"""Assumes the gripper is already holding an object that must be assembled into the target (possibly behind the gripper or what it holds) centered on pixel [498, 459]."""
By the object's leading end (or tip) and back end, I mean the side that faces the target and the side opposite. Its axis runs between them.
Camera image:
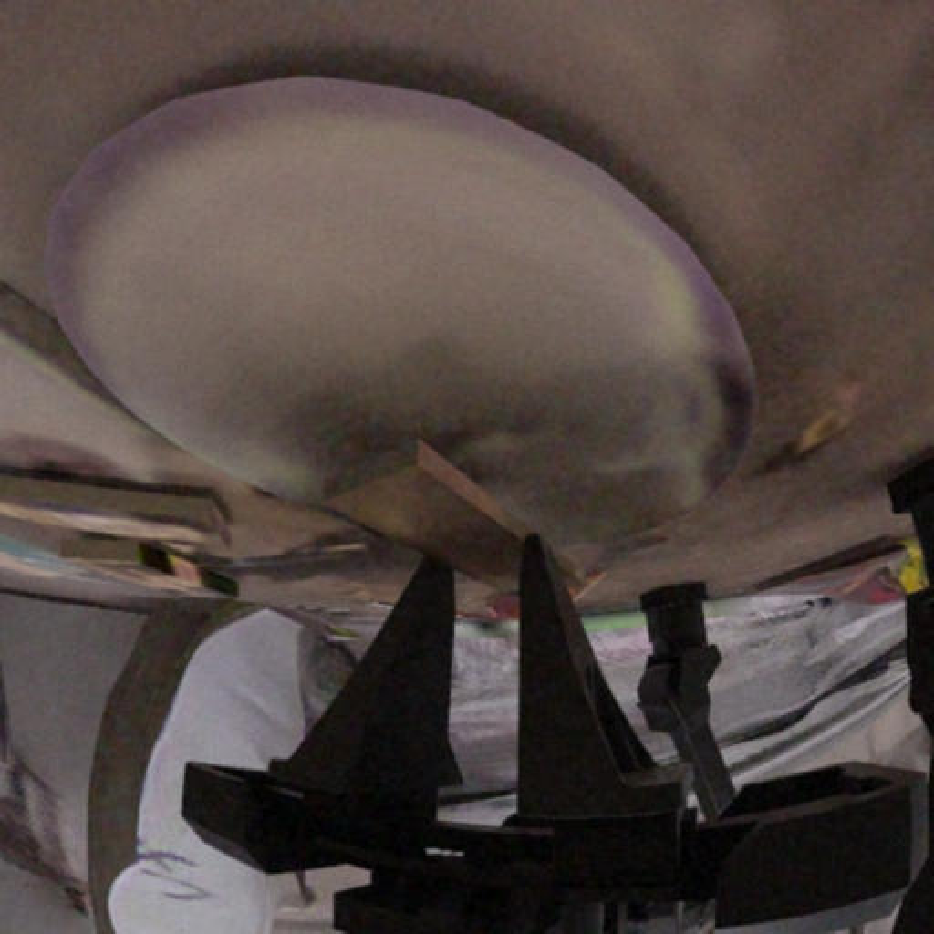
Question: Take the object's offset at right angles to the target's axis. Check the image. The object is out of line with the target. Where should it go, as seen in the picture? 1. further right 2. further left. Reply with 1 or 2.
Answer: 1

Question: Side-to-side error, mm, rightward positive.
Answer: -5.8 mm

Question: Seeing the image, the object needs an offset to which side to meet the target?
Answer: The right

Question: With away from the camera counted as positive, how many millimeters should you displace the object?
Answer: -10.1 mm

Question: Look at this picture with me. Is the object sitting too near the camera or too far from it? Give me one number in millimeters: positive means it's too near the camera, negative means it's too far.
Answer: -10.1 mm

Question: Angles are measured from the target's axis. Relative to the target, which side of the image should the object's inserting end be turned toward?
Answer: Left

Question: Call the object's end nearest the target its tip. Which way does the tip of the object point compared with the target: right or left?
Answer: Right

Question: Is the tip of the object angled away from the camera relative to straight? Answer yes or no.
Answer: yes

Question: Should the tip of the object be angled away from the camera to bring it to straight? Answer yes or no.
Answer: no

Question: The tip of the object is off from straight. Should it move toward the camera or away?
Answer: toward
